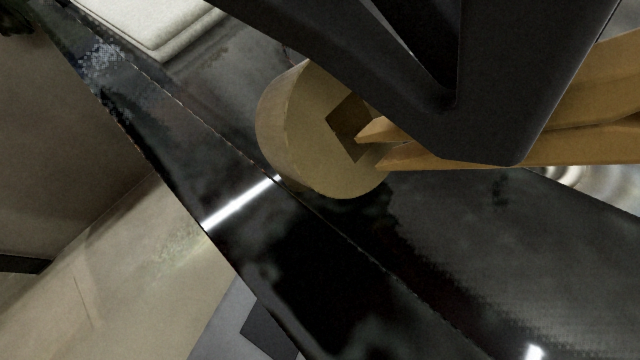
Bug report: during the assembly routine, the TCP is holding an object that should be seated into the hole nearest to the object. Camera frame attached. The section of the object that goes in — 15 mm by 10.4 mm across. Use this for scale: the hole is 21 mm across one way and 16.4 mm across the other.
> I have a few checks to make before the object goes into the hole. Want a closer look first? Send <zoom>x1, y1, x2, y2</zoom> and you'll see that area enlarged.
<zoom>270, 40, 480, 250</zoom>
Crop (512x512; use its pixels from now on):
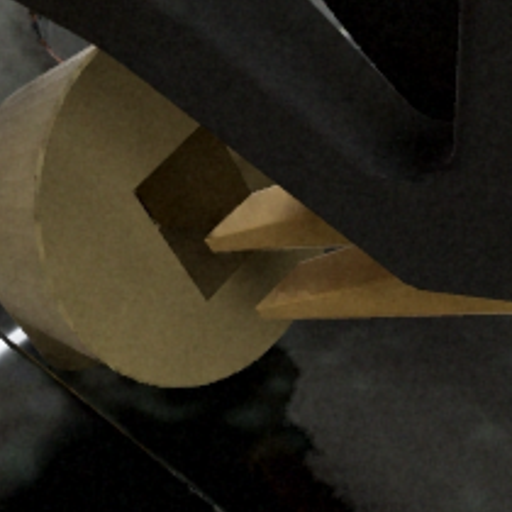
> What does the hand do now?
Tilt the object's rear end 9.8° toward the bottom of the picture and 9.4° away from the viewer, pivoting on its leading end. Turn it 2.7° anticlockwise, as seen from its rear end. Shift the object 6.0 mm toward the top of the picture and 5.1 mm toward the viewer. Then guide it straight in.
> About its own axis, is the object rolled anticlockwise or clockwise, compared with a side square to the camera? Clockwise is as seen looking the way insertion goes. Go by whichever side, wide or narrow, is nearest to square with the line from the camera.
anticlockwise
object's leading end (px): [257, 257]
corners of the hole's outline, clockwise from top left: [131, 190], [209, 115], [272, 231], [206, 302]
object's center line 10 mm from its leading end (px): [303, 249]
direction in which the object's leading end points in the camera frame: [-0.34, -0.04, 0.94]
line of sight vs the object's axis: 34.6°
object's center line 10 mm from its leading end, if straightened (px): [312, 262]
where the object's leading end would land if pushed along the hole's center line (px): [231, 254]
